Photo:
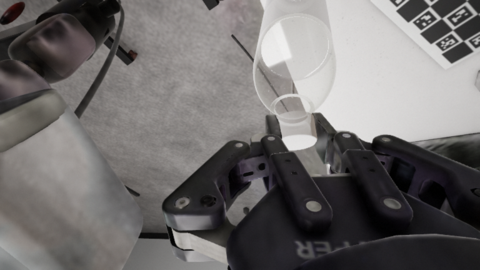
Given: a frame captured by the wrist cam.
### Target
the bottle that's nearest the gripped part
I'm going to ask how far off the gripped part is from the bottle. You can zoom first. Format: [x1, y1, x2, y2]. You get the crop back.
[260, 70, 360, 170]
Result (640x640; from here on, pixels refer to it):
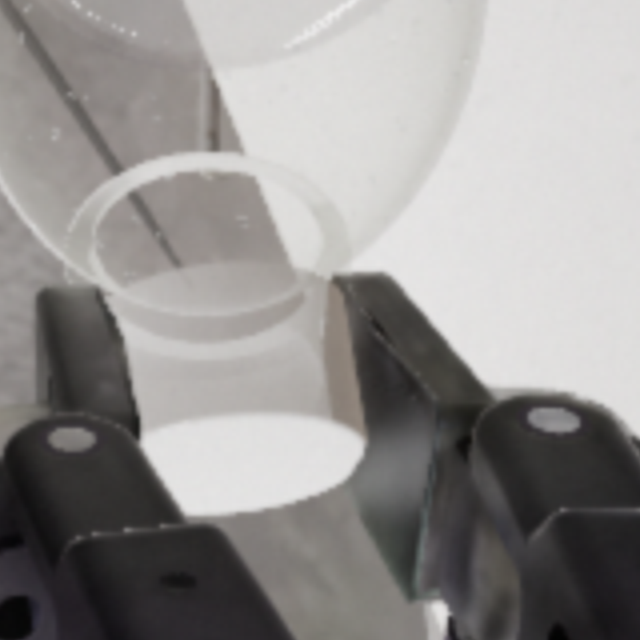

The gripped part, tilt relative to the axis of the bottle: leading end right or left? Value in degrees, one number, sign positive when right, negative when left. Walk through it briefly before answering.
Leading end at [211, 326]
10 mm back along its center line: [221, 405]
If it were straight, that would be at [210, 392]
The difference has a component of 11.6 px right
At about 9.26 px/mm, that's 11.6 / 9.26 = 1.3 mm
Its back end leans asin(1.3 / 10) = 7° that way, so its leading end points left
Answer: -7

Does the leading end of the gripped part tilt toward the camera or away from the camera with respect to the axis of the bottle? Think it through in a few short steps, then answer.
Leading end at [211, 326]
10 mm back along its center line: [221, 405]
If it were straight, that would be at [210, 392]
The difference has a component of 16.0 px away from the camera
At about 5.79 px/mm, that's 16.0 / 5.79 = 2.8 mm
Its back end leans asin(2.8 / 10) = 16° that way, so its leading end points toward the camera
Answer: Toward

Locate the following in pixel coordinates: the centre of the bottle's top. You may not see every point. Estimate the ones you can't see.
[204, 270]

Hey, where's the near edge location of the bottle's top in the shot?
[207, 163]

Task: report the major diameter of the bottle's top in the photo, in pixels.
288

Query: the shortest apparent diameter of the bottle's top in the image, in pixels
198

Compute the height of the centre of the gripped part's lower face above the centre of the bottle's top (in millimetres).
8.9

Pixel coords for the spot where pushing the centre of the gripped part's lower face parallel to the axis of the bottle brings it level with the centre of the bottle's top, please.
[212, 270]

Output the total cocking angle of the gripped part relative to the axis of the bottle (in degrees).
18
